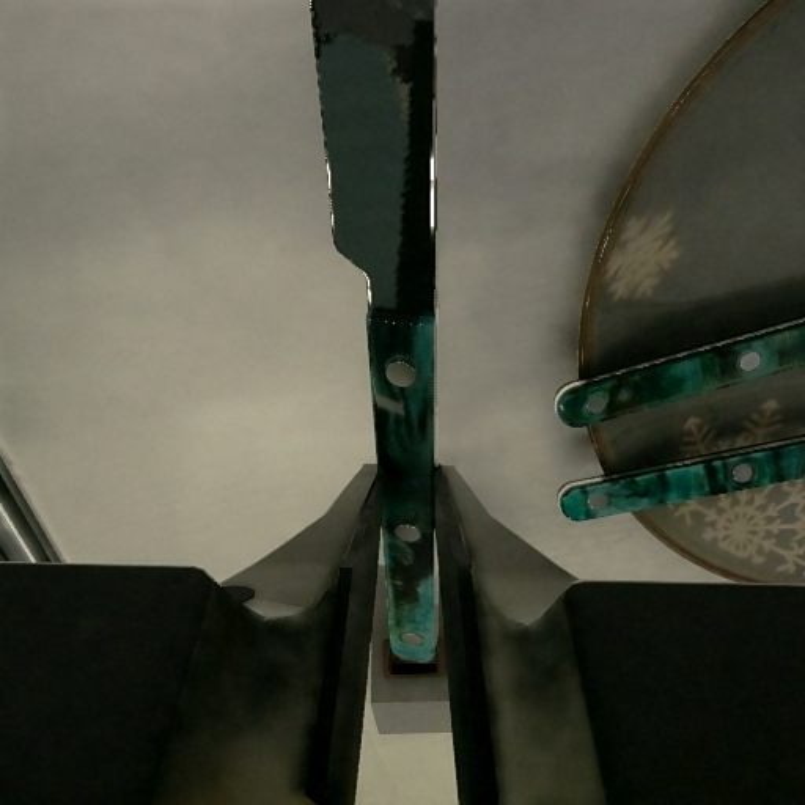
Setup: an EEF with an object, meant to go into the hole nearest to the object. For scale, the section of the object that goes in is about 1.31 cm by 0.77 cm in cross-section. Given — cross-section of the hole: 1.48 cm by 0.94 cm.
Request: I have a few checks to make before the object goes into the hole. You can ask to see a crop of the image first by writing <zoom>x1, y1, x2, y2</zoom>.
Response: <zoom>350, 530, 510, 690</zoom>
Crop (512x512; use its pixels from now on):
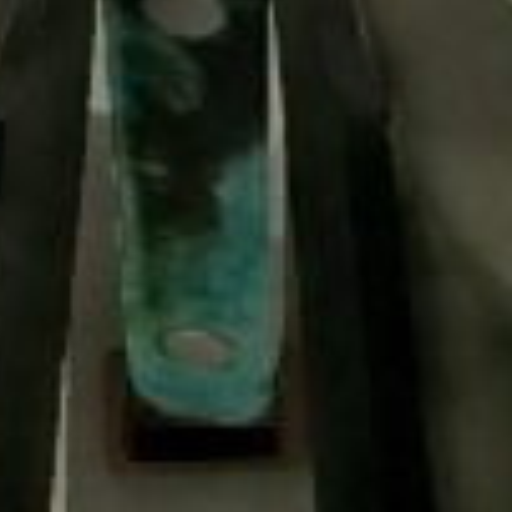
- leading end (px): (207, 385)
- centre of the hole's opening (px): (202, 407)
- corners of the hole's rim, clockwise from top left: (122, 358), (280, 354), (286, 458), (122, 462)
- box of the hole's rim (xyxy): [122, 354, 286, 462]
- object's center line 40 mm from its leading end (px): (199, 126)
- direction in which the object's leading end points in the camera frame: [0.03, 0.77, 0.64]
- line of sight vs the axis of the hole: 16 degrees
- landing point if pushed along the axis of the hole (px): (207, 388)
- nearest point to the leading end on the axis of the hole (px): (202, 405)
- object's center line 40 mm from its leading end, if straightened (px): (201, 230)
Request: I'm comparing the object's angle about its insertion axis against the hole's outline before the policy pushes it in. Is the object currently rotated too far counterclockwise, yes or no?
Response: No.
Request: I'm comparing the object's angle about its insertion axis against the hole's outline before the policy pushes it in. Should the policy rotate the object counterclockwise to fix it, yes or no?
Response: Yes.
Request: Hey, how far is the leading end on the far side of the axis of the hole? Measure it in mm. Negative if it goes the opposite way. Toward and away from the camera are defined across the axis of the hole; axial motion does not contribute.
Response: 1.8
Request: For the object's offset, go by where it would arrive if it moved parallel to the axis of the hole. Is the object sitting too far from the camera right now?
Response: Yes
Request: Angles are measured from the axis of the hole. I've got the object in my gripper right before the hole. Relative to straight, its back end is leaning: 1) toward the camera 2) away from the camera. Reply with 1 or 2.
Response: 2
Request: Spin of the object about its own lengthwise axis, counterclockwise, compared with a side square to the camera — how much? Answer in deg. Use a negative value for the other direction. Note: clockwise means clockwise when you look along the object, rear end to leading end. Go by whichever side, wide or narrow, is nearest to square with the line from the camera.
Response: -13
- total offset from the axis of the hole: 1.8 mm
